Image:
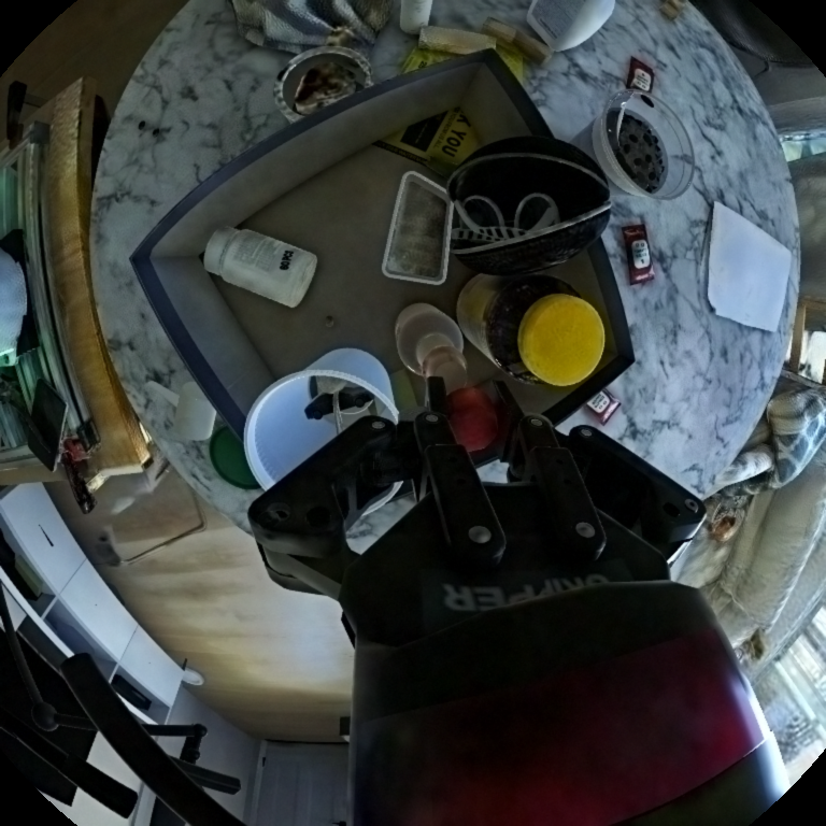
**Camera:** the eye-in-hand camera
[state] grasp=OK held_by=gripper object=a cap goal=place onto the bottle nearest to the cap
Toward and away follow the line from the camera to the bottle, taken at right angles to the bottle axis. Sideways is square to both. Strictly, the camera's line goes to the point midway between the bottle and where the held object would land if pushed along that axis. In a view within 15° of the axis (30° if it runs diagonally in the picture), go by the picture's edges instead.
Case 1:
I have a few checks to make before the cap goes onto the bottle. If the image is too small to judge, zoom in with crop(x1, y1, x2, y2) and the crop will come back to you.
crop(380, 330, 510, 460)
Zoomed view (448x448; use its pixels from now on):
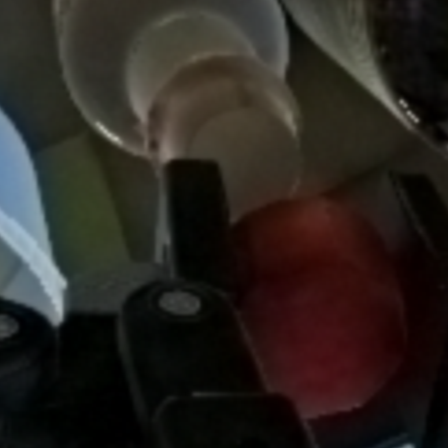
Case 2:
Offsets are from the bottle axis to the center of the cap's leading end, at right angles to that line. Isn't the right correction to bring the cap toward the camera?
Yes
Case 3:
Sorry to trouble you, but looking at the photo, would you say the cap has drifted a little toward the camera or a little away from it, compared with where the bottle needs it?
away
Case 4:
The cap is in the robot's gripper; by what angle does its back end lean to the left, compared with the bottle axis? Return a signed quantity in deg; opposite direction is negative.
+9
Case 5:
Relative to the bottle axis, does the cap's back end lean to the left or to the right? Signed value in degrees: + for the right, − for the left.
-9
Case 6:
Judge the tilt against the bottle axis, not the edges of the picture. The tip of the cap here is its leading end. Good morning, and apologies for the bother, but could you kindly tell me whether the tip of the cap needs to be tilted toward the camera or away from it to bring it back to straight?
Away
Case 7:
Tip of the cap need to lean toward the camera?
No
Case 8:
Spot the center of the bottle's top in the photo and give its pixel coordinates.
[243, 165]
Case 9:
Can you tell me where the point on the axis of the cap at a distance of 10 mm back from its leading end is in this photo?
[308, 322]
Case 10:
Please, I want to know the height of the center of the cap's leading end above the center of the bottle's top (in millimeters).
29.8
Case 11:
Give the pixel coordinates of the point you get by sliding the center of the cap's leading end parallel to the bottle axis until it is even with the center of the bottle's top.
[258, 204]
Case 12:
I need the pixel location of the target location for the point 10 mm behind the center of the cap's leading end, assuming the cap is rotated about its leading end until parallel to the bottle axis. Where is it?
[313, 306]
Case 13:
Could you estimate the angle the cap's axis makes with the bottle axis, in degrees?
14
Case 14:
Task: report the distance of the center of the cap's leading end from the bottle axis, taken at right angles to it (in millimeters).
6.8
